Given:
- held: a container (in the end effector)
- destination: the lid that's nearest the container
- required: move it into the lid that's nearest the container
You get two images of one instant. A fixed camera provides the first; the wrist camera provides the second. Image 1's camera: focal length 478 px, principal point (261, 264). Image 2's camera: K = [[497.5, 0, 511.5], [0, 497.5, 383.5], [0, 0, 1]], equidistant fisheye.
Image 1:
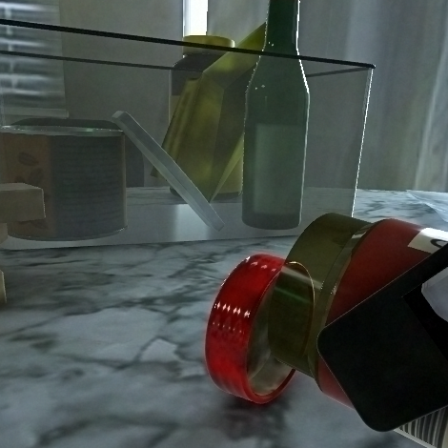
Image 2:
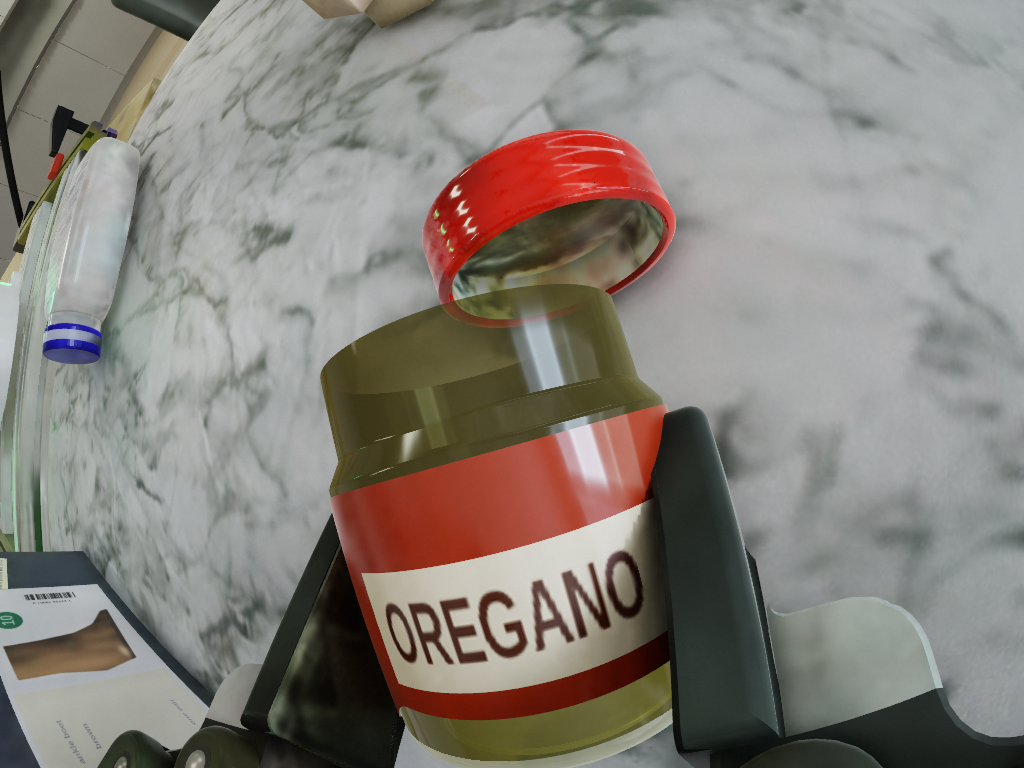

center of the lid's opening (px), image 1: (283, 333)
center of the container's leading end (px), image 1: (313, 289)
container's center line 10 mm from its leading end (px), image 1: (348, 302)
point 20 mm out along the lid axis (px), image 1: (344, 351)
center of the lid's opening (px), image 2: (562, 270)
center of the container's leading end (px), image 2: (468, 348)
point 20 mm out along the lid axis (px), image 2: (602, 375)
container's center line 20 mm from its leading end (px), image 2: (509, 493)
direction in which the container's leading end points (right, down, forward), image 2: [-0.27, -0.95, 0.16]
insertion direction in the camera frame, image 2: [-0.30, -0.92, 0.27]
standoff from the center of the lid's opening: 14.2 mm
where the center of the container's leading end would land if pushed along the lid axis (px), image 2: (443, 261)
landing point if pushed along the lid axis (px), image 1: (265, 278)

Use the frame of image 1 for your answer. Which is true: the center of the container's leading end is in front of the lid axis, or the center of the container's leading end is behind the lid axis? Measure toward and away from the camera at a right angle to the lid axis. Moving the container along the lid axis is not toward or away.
in front

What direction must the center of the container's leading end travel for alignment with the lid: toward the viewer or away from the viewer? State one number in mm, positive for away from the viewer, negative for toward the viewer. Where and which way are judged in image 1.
+19.4

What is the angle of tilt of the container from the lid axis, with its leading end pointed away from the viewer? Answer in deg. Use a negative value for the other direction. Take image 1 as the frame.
+1.4

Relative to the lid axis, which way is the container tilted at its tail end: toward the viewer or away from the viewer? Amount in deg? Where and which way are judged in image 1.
1.4 deg toward

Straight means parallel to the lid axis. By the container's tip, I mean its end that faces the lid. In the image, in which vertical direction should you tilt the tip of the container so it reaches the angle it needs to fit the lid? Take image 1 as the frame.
Down

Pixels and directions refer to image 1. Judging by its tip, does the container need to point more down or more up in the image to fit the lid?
down
